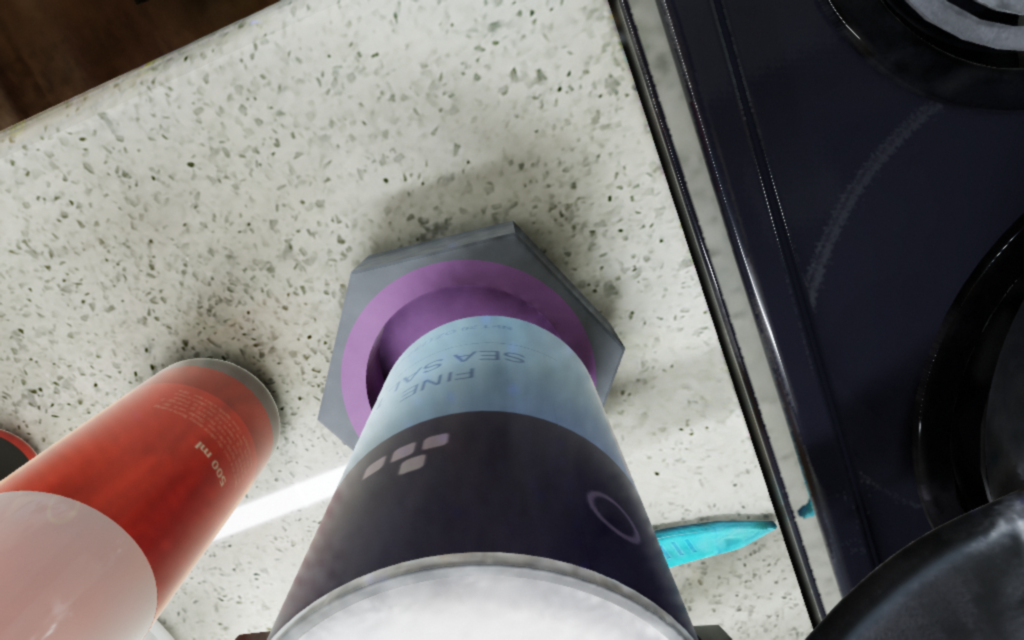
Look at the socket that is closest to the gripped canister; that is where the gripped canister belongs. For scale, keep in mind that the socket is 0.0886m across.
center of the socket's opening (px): [469, 385]
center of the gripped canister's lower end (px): [489, 422]
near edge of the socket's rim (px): [475, 285]
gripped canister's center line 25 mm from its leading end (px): [489, 454]
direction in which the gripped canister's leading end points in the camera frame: [-0.03, -0.28, 0.96]
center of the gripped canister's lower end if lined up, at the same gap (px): [465, 419]
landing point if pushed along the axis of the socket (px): [490, 387]
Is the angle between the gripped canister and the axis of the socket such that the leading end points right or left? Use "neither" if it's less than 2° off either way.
neither
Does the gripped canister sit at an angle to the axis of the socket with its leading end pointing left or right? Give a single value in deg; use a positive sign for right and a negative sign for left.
-0.6
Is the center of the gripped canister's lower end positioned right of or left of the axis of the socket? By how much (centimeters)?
right, 0.91 cm
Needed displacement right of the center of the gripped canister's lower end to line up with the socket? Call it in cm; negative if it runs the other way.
-0.91
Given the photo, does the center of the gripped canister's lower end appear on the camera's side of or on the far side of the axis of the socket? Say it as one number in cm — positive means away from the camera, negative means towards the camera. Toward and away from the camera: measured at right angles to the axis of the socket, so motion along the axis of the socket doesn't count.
0.03
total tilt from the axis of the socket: 0.7°
